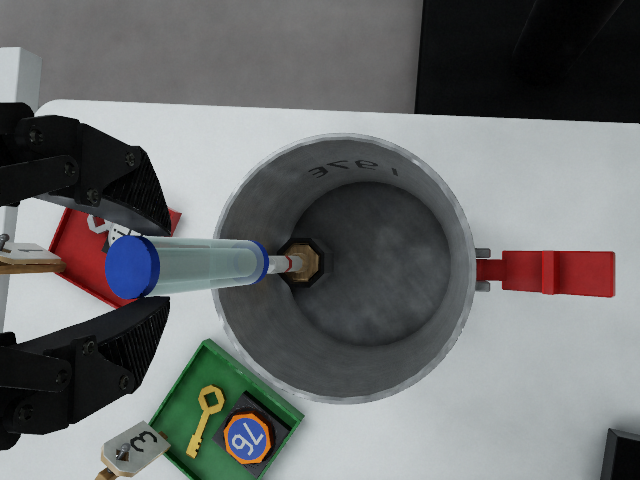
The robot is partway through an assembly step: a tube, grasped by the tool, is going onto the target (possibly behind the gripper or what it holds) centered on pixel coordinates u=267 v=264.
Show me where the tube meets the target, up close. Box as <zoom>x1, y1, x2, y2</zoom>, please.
<zoom>190, 200, 300, 310</zoom>
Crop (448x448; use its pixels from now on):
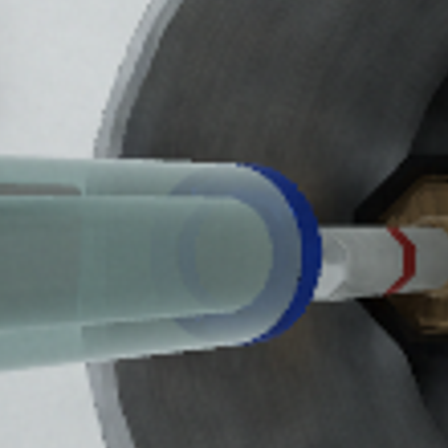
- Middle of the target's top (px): (313, 263)
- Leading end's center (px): (246, 253)
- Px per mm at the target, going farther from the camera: 5.8
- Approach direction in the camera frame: [0.23, 0.04, 0.97]
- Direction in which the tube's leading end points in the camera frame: [0.41, 0.02, 0.91]
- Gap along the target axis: 14 mm
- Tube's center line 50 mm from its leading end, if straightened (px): (97, 258)
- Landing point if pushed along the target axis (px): (279, 252)
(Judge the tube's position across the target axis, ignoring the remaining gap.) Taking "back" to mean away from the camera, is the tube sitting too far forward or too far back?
too far back
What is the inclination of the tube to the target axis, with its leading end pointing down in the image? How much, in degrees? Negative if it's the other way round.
0
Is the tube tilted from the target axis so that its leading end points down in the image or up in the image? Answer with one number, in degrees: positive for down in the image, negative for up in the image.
0
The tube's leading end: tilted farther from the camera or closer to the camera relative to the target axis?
Closer
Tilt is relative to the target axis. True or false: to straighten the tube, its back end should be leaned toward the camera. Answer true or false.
true
